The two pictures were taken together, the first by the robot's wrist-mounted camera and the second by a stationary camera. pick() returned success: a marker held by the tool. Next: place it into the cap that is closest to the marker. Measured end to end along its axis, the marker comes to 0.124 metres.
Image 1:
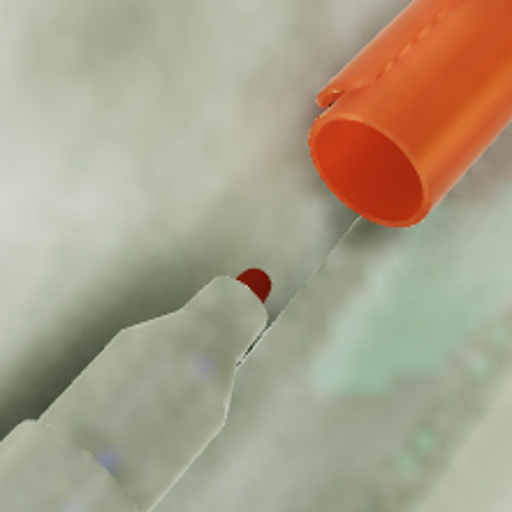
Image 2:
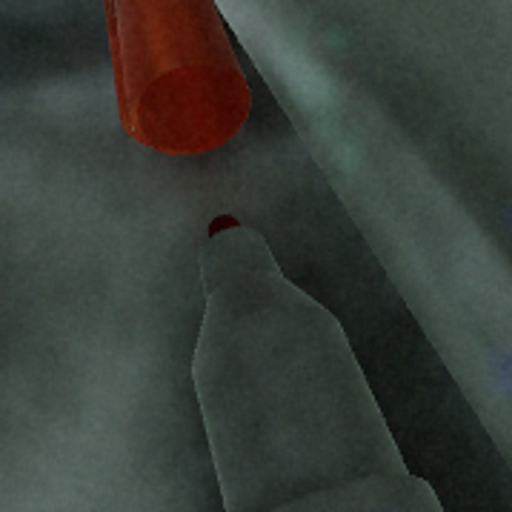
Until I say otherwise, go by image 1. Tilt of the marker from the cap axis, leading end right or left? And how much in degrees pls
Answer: 2 deg left
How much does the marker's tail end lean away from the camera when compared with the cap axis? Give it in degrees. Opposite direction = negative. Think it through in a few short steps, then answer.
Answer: If it were straight, the marker would be seen about 59° from end-on
It's seen about 62° from end-on
Its tail end leans 62 - 59 = 3° away from the camera, so its leading end points towards the camera
Answer: 3
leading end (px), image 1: (263, 274)
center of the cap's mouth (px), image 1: (367, 170)
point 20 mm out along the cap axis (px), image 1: (259, 282)
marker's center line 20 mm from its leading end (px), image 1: (145, 407)
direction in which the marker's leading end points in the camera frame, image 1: [0.66, -0.61, 0.44]
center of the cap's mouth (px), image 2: (191, 110)
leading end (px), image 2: (220, 220)
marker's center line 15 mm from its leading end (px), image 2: (263, 342)
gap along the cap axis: 18.8 mm
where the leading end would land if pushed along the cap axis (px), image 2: (191, 112)
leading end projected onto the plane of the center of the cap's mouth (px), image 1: (364, 170)
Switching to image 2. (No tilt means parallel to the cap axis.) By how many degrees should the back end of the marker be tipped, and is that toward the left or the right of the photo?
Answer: 3°, toward the left.
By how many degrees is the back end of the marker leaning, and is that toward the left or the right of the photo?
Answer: 3°, toward the right.
